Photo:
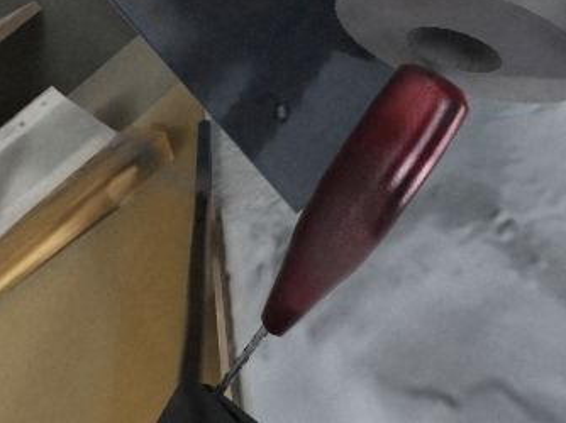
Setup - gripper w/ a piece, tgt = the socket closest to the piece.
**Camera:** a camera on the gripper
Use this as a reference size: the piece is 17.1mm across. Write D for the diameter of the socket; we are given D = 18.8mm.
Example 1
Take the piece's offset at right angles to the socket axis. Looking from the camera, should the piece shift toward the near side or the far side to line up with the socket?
Near side

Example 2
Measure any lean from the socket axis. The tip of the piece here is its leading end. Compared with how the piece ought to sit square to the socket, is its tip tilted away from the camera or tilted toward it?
Toward it

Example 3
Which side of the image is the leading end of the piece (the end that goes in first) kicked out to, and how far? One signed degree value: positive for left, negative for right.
-17°
